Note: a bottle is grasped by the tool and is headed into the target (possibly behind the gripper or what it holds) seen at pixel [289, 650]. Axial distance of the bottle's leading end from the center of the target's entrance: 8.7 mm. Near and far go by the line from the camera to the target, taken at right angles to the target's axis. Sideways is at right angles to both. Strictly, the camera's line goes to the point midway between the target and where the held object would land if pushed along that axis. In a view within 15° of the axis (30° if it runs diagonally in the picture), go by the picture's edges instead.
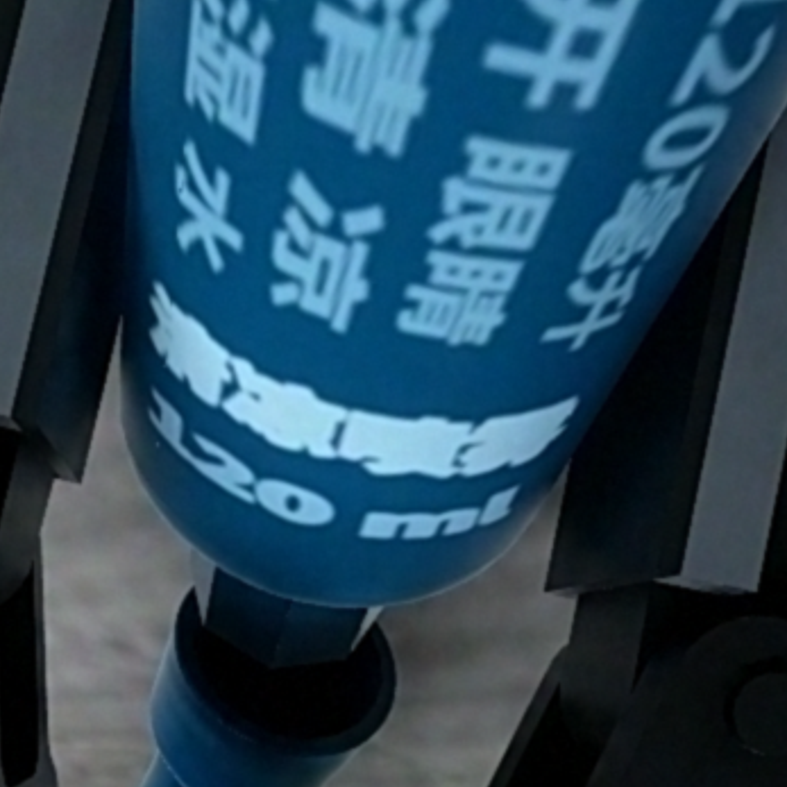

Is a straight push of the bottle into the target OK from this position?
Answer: No. Swing the bottle's tail end 6.6° right and 8.8° to the far side, pivoting on its leading end. Move the bottle 4 mm right. Then guide it straight in.
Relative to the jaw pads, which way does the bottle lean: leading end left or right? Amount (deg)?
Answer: 0.3° right
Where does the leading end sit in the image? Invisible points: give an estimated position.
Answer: (286, 584)
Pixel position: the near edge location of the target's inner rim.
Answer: (249, 722)
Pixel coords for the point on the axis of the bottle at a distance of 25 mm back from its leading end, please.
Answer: (331, 435)
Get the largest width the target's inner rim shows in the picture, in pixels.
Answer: 200
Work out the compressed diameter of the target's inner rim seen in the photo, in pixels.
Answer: 152
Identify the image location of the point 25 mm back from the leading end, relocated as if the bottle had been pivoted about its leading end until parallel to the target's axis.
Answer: (374, 425)
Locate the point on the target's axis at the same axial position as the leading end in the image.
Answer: (315, 608)
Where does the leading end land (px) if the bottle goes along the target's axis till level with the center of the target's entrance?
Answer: (262, 628)
